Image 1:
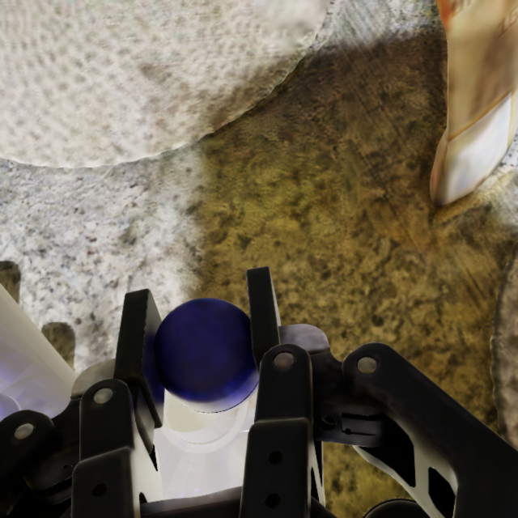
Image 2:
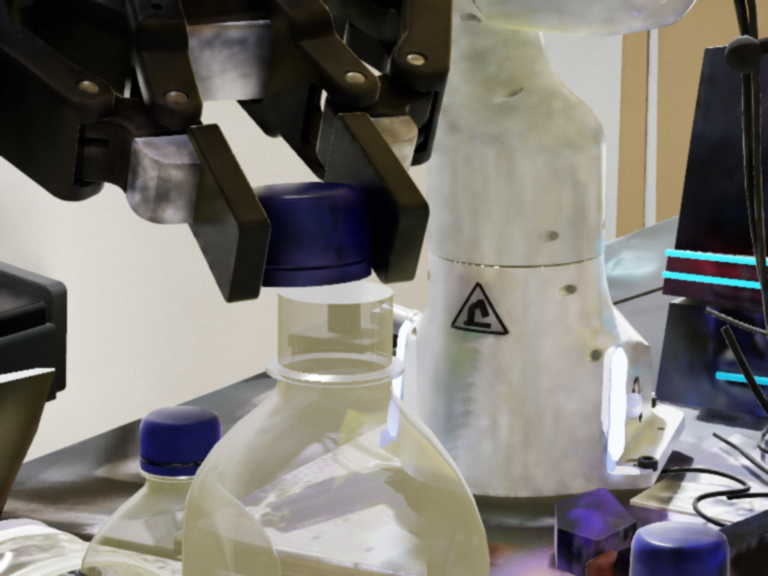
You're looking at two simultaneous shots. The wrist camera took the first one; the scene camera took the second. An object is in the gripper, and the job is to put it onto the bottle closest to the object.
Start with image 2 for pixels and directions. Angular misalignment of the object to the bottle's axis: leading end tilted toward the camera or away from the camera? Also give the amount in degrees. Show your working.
If it were straight, the object would be seen about 78° from end-on
It's seen about 81° from end-on
Its tail end leans 81 - 78 = 3° away from the camera, so its leading end points toward the camera
=> toward, 3 degrees
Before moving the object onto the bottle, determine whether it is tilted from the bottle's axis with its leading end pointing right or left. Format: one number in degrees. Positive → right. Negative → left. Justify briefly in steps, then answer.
Leading end at (302, 276)
20 mm back along its center line: (297, 186)
If it were straight, that would be at (301, 186)
The difference has a component of 4.1 px left
At about 4.58 px/mm, that's 4.1 / 4.58 = 0.9 mm
Its tail end leans asin(0.9 / 20) = 3° that way, so its leading end points right
=> 3
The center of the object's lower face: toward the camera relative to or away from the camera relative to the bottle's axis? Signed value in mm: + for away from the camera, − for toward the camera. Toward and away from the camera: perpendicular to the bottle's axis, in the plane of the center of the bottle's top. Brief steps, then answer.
Image 2: leading end at (302, 276), bottle at (335, 290)
Image 1: leading end at (214, 363), bottle at (188, 388)
Let g be the gap along the axis, d the offset away from image 2's camera, and s the offset to the right in image 2
s ≈ -7.4 mm
In image 2 it looks 3.2 mm out along the axis: 0.98 g + 0.21 d = 3.2
In image 1 it looks 10.9 mm across the axis (right is positive): -0.85 d - 0.52 s = 10.9
Solving: g = 5.0 mm, d = -8.3 mm
=> -8.3
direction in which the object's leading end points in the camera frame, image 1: [0.11, 0.40, 0.91]
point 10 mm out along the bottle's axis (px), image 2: (335, 247)
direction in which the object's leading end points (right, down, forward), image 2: [0.05, 0.99, 0.16]
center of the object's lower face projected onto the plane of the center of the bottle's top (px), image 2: (302, 298)
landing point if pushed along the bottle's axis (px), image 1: (218, 367)
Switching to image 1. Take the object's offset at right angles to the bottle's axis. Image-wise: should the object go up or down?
Down
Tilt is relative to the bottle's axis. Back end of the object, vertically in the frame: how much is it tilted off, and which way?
3°, down
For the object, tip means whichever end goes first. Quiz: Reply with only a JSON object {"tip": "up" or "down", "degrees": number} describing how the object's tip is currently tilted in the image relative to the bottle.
{"tip": "up", "degrees": 3}
